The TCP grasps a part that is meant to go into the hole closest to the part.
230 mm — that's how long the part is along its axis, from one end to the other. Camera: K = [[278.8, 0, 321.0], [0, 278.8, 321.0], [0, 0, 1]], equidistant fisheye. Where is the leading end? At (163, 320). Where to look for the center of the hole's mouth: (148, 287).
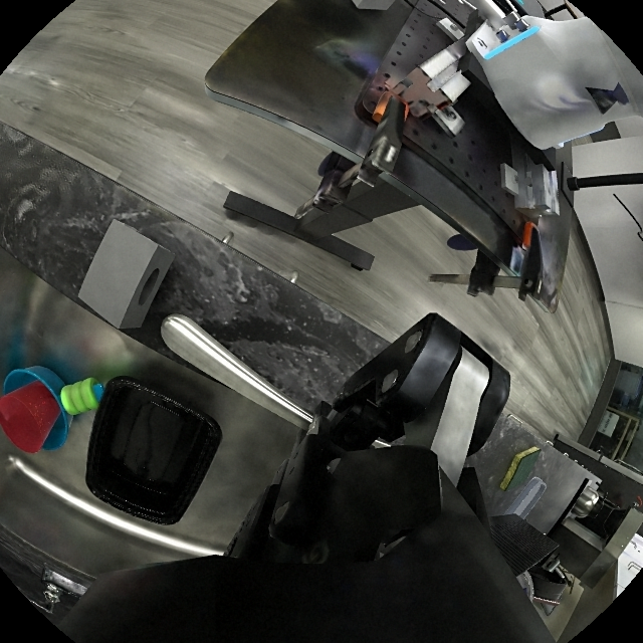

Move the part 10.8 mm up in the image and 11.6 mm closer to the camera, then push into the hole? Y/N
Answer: No. Tilt the part's back end 5° up in the image, pivoting on its leading end. Then make that move, and guide it straight in.
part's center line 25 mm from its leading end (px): (197, 346)
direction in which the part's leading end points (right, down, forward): [-0.83, -0.55, -0.06]
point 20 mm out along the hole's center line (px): (176, 305)
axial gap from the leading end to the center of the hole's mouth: 13.0 mm
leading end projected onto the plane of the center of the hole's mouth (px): (146, 309)
